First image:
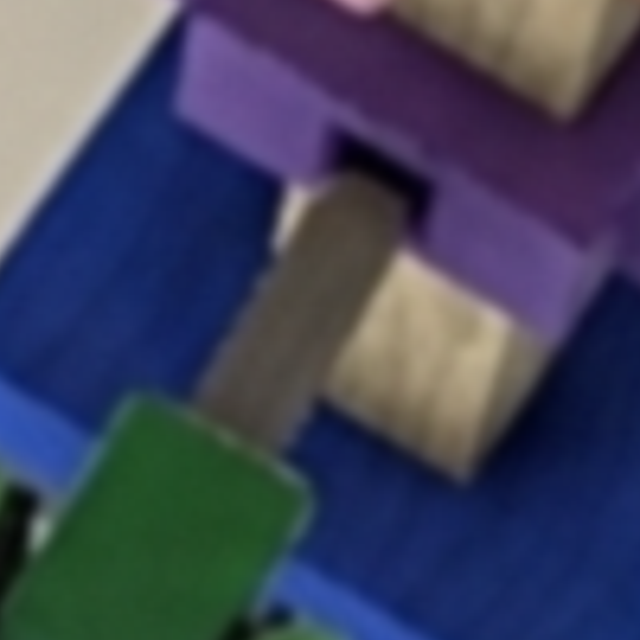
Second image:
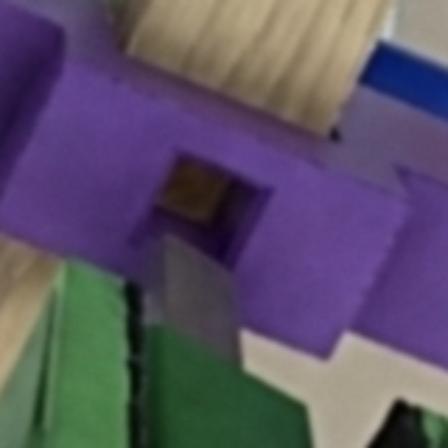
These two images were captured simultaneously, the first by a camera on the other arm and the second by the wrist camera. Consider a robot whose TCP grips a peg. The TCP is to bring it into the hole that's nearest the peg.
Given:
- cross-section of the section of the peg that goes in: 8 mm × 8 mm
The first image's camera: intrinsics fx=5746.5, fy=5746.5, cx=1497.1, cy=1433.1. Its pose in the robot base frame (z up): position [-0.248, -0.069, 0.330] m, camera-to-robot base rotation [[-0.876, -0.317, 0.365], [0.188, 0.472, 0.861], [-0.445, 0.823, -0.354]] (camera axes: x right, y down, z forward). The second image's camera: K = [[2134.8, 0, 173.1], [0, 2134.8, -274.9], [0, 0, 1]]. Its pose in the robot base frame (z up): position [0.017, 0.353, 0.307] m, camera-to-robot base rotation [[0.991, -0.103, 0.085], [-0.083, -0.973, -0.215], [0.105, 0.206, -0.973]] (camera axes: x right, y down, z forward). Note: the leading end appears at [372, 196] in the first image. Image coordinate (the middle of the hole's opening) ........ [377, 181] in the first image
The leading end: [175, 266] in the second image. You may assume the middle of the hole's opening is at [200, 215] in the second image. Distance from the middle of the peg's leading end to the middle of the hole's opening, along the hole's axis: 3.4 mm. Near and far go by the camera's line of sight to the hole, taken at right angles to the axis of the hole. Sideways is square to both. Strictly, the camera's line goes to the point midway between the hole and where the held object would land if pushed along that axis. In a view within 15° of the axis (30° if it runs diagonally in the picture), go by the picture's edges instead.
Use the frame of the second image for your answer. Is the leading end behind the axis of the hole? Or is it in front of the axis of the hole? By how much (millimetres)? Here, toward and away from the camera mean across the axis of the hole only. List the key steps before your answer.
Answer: The second image: leading end at [175, 266], hole at [200, 215]
The first image: leading end at [372, 196], hole at [377, 181]
Let g be the gap along the axis, d the offset away from the second image's camera, and s the offset to the right in the second image
s ≈ -3.5 mm
In the second image it looks 3.8 mm out along the axis: 0.43 g + 0.9 d + 0.02 s = 3.8
In the first image it looks 1.2 mm out along the axis: 0.9 g - 0.28 d + 0.32 s = 1.2
Solving: g = 3.4 mm, d = 2.7 mm
Final answer: behind, 2.7 mm
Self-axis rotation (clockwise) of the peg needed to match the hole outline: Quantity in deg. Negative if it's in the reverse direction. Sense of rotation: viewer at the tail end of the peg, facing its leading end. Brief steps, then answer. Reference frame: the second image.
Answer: Across its leading end, its midline runs from [147, 251] to [202, 282]
Matched to the hole, that would run from [146, 254] to [203, 279]
So it's rolled about 7° clockwise
Final answer: -7
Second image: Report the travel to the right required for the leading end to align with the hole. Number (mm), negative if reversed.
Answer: +3.5
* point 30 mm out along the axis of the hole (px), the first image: [181, 465]
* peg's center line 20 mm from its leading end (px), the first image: [259, 389]
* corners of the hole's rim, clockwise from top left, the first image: [332, 124], [434, 187], [422, 238], [321, 176]
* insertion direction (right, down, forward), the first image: [0.45, -0.82, 0.35]
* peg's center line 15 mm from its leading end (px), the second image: [178, 349]
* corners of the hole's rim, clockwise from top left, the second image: [177, 153], [267, 190], [223, 276], [134, 240]
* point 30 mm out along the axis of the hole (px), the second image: [245, 377]
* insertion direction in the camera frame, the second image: [-0.11, -0.21, 0.97]
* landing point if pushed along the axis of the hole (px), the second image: [171, 250]
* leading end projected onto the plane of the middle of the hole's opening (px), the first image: [394, 164]
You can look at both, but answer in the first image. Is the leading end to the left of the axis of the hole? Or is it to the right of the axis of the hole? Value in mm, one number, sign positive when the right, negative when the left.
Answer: +0.3
